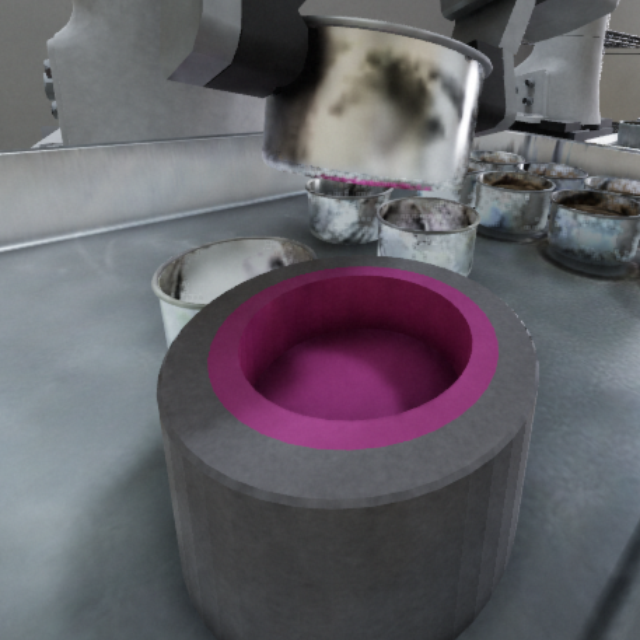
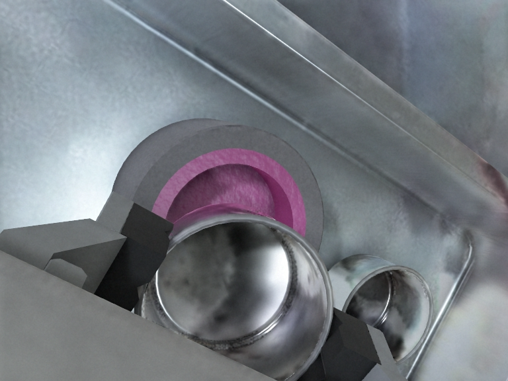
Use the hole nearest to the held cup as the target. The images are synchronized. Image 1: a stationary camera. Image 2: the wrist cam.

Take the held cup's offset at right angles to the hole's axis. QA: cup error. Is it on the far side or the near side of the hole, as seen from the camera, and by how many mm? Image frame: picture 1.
Far side, 11.7 mm

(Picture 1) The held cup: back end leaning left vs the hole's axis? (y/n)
No

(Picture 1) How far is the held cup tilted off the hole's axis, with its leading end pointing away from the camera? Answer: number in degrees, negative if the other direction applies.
-10.7

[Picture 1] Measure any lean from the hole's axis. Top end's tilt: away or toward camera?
away

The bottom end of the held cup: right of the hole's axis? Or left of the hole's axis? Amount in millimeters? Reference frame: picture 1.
Right, 0.7 mm

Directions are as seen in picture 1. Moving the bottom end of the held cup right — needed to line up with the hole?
No
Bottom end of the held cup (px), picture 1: [365, 177]
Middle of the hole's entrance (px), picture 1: [359, 329]
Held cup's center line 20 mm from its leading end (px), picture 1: [378, 75]
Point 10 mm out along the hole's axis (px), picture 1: [360, 281]
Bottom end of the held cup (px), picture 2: [224, 276]
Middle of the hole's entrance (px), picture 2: [231, 231]
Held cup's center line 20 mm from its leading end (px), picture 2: [234, 306]
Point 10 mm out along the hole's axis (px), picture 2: [242, 240]
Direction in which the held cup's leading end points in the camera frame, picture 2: [-0.17, -0.17, 0.97]
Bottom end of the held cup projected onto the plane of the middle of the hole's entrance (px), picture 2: [196, 247]
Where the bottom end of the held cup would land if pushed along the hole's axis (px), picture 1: [363, 296]

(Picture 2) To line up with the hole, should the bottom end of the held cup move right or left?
Right
